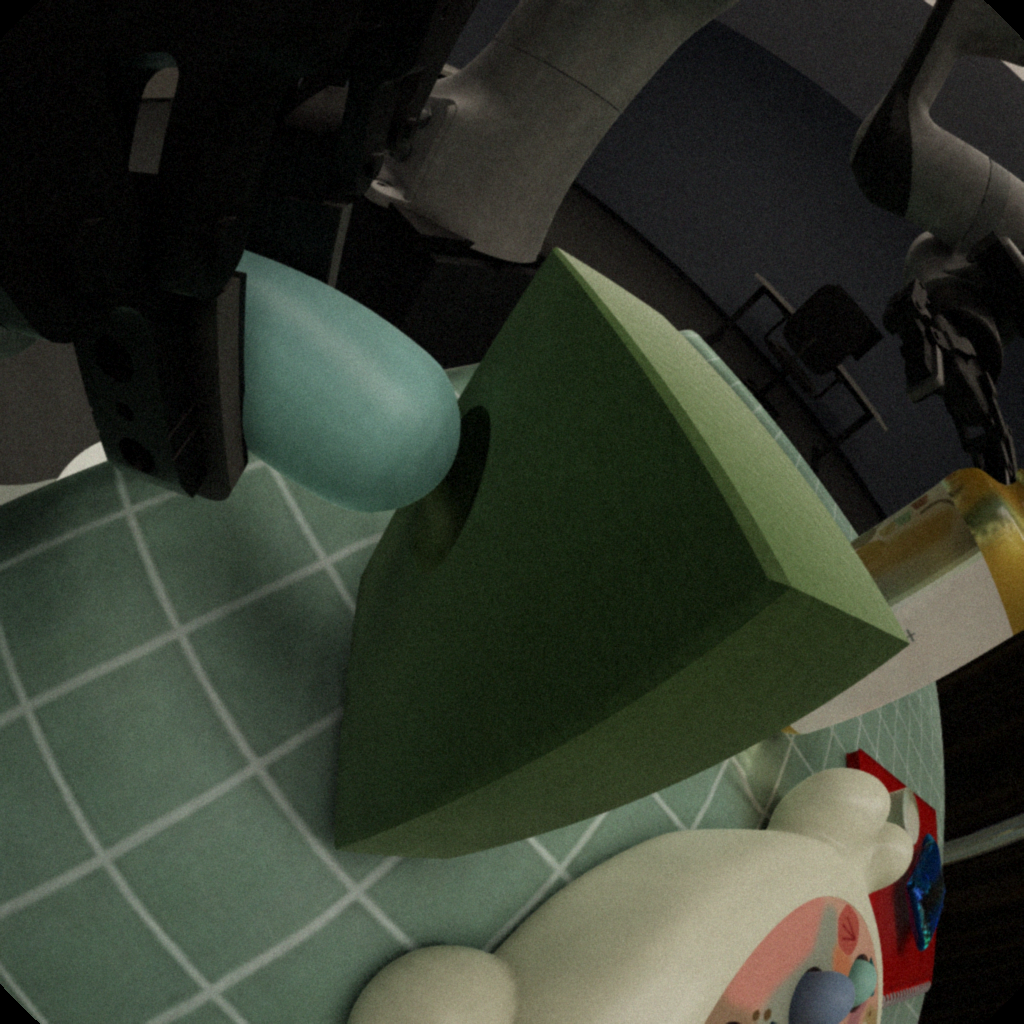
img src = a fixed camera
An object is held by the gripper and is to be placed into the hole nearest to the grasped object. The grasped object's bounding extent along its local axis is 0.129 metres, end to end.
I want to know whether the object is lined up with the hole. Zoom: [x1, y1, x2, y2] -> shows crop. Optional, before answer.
[120, 230, 600, 710]
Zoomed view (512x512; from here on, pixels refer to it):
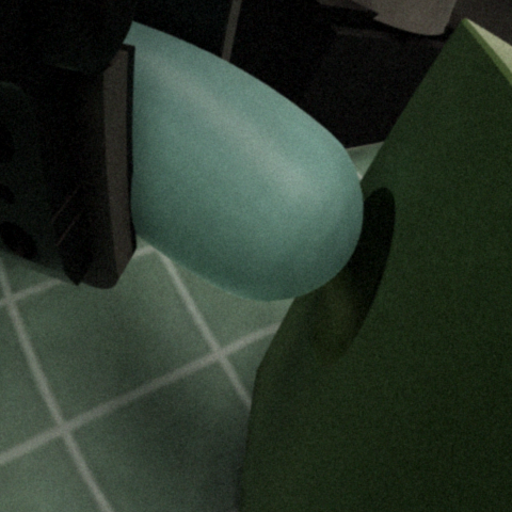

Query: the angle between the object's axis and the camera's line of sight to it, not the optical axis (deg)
73

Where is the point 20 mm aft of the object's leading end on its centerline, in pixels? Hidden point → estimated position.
(249, 192)

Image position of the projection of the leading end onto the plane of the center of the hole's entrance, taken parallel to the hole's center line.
(349, 259)

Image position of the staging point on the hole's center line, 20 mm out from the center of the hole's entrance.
(236, 233)

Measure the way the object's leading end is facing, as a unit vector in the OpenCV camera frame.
[0.74, 0.51, 0.45]

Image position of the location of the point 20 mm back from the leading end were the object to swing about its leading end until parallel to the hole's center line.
(236, 216)

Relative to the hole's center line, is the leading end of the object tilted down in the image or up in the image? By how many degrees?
13° down

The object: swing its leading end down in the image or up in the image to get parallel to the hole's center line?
Up

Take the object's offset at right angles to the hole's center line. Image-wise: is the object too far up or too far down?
Too far up

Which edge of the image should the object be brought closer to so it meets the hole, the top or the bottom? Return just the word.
bottom

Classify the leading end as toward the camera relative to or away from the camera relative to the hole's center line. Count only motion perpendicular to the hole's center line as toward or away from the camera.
Away

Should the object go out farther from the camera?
No

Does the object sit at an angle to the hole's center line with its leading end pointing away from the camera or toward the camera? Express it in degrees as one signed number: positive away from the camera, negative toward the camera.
3

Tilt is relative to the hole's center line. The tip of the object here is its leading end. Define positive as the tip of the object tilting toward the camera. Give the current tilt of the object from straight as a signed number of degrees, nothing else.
-3

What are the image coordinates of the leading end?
(345, 258)
